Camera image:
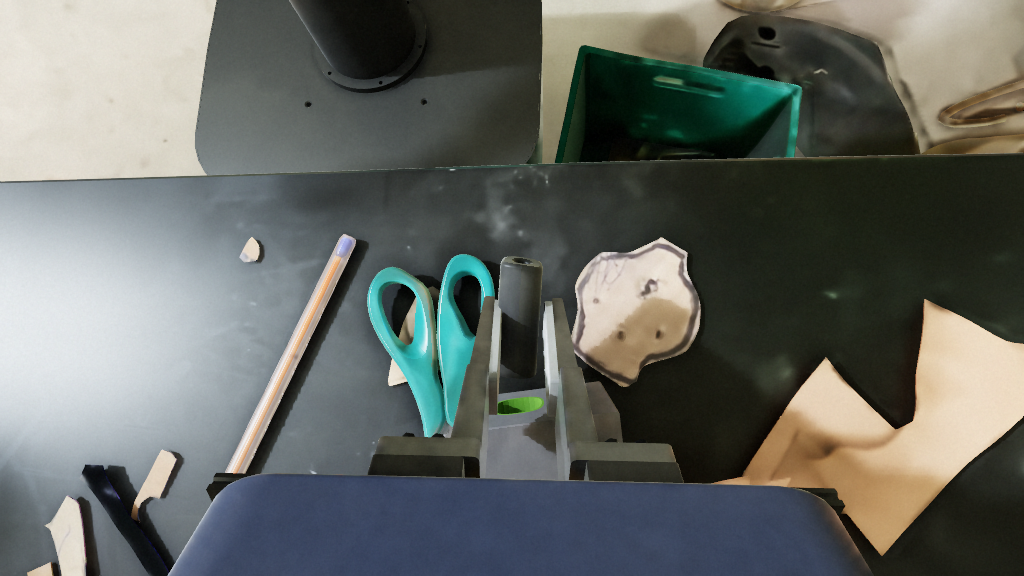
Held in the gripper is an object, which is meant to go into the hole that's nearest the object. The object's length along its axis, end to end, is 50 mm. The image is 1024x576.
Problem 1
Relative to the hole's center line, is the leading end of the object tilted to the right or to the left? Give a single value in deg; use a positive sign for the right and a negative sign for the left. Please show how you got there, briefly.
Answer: Leading end at [514, 369]
30 mm back along its center line: [519, 305]
If it were straight, that would be at [505, 301]
The difference has a component of 13.2 px to the right
At about 2.38 px/mm, that's 13.2 / 2.38 = 5.5 mm
Its back end leans asin(5.5 / 30) = 11° that way, so its leading end points to the left
Answer: -11
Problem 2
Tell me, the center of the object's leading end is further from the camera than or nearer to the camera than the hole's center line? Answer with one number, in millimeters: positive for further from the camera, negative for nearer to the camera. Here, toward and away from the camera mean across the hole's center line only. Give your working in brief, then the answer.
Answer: Leading end at [514, 369], hole at [518, 405]
Gap along the axis ≈ 14.0 mm
Pushed straight in, it lands at [518, 401]
Its miss has a component of 4.2 px further from the camera
Scale that way ≈ 0.75 px/mm
Offset = 4.2 / 0.75 = 5.6 mm
Answer: 5.6
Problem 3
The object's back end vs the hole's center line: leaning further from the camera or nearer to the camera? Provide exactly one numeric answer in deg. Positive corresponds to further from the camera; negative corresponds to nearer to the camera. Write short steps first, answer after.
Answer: If it were straight, the object would be seen about 75° from end-on
It's seen about 62° from end-on
Its back end leans 75 - 62 = 13° nearer to the camera, so its leading end points further from the camera
Answer: -13
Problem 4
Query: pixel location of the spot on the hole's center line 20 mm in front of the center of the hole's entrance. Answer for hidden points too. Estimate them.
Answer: [512, 359]
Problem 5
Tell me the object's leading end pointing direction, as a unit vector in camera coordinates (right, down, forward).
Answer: [-0.07, 0.94, 0.33]
